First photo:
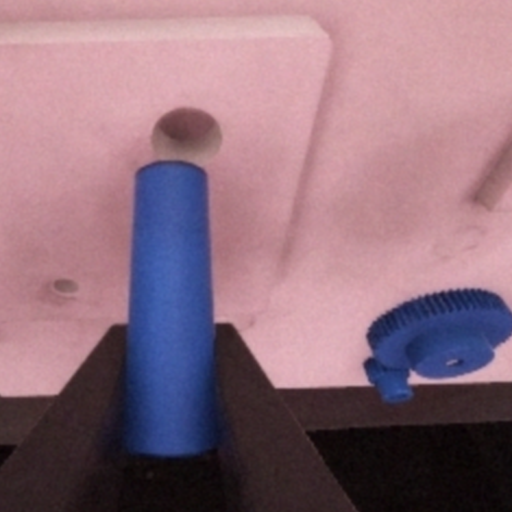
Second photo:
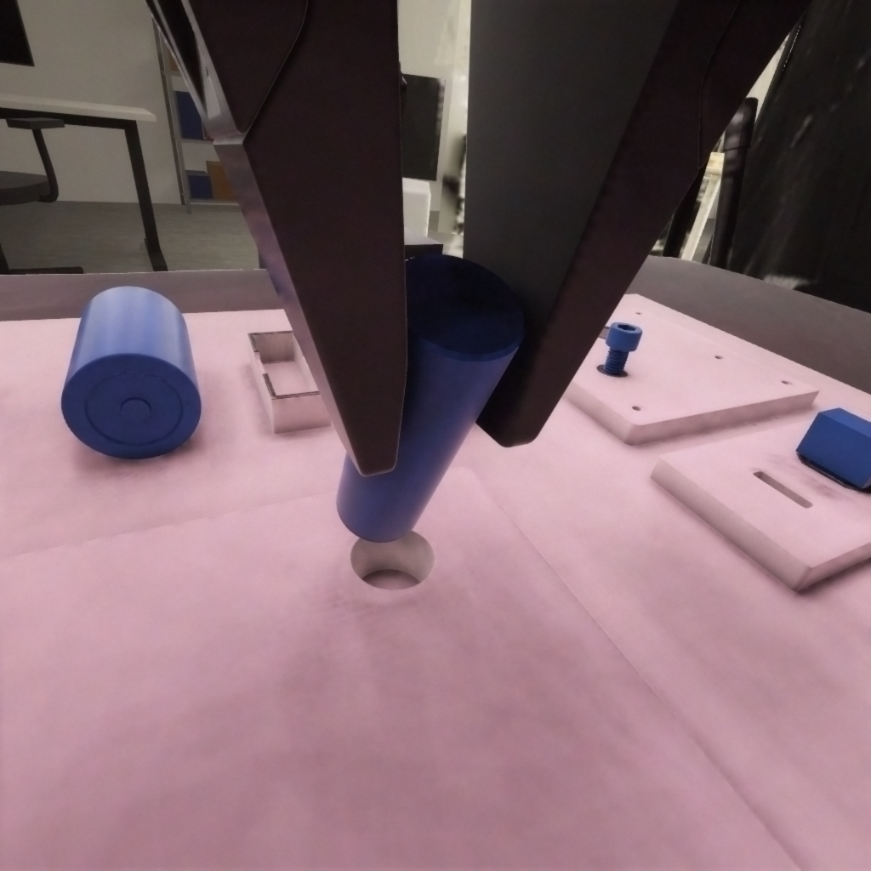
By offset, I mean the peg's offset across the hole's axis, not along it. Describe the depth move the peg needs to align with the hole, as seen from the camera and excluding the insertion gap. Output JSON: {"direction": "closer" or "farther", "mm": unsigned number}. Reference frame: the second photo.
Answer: {"direction": "farther", "mm": 1.2}
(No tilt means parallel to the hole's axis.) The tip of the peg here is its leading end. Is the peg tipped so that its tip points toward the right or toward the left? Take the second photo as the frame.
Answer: Its tip points toward the left.
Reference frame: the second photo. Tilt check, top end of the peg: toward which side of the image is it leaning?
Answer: Right
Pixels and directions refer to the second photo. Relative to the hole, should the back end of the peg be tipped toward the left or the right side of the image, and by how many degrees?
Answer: Toward the left side, 9 degrees
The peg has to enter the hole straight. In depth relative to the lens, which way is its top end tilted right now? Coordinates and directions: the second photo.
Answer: Toward the lens
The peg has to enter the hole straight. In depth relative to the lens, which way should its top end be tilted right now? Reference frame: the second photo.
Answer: Away from the lens
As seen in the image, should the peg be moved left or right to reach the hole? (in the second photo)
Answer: Right
